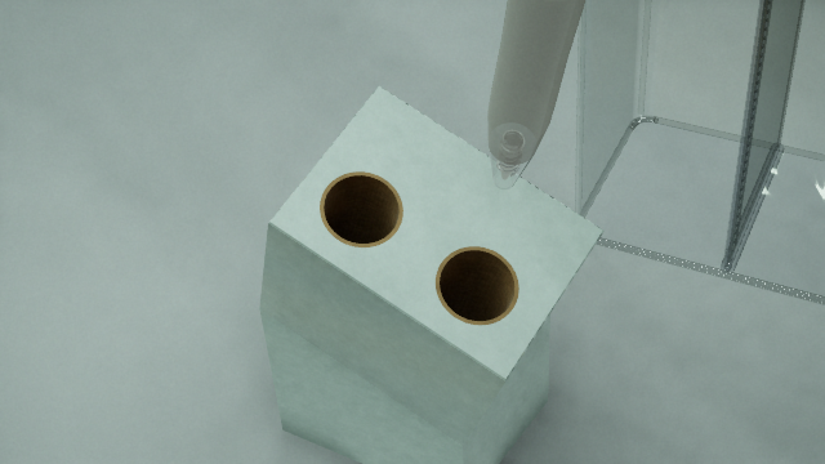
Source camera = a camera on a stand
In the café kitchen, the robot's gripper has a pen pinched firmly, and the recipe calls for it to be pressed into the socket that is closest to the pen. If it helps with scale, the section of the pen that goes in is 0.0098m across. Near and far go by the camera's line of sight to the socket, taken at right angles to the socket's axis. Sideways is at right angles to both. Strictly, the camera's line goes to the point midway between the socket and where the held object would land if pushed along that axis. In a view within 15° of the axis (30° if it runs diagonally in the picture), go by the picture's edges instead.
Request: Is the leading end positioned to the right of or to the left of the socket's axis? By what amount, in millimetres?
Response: 3.7 mm left

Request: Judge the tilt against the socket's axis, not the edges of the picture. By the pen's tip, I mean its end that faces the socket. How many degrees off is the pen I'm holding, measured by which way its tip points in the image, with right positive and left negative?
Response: 6°

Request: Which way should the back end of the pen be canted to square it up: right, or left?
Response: It should be canted right.

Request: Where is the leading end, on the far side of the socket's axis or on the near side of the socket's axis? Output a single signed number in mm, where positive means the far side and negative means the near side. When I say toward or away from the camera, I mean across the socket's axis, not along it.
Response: +6.0

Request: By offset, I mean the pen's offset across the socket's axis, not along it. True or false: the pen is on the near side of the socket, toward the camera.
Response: False
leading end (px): [503, 181]
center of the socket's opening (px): [477, 285]
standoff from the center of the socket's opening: 29.0 mm
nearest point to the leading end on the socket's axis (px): [510, 219]
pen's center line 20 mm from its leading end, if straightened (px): [530, 123]
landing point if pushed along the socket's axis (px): [471, 250]
